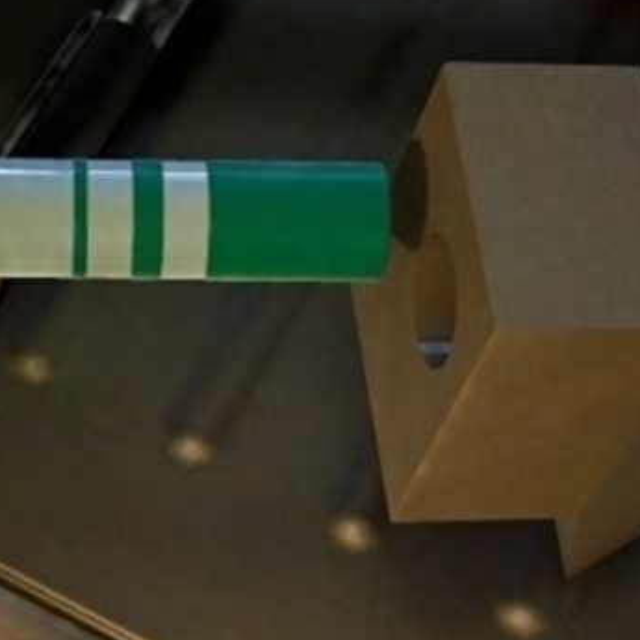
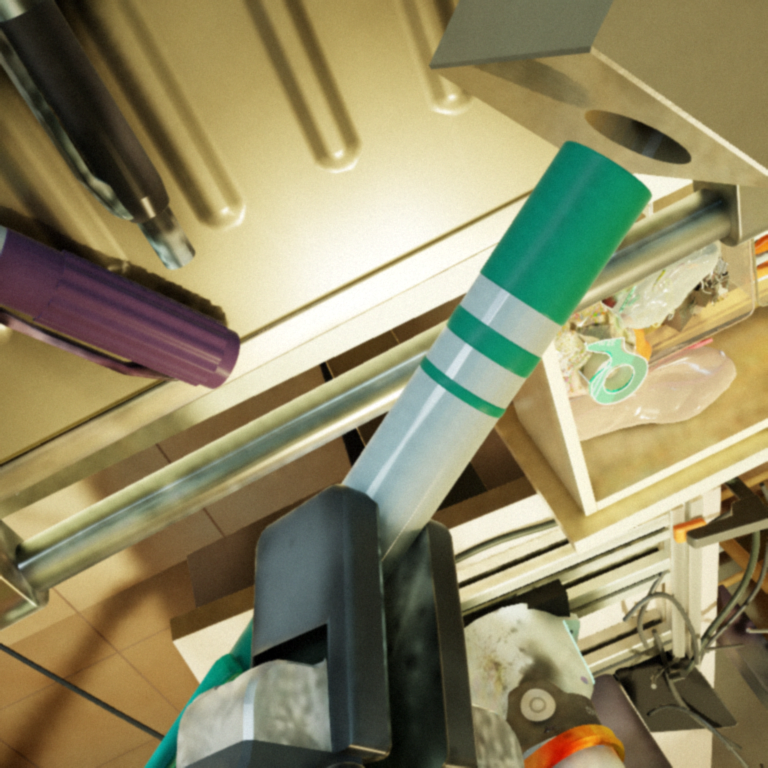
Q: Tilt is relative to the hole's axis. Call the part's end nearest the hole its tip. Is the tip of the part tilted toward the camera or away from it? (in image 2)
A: toward
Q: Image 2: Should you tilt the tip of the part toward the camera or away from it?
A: away
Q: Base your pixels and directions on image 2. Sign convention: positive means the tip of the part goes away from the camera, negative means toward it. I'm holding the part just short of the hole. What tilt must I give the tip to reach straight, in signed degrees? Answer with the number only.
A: 3
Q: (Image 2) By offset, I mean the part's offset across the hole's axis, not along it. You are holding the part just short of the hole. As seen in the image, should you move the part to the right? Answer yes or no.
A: Yes
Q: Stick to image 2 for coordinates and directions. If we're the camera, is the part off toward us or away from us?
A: toward us
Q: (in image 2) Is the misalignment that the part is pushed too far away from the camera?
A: No
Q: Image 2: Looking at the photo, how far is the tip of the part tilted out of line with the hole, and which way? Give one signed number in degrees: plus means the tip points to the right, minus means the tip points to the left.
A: 7°
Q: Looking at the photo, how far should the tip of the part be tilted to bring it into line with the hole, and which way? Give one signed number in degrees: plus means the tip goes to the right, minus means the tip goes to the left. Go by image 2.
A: -7°
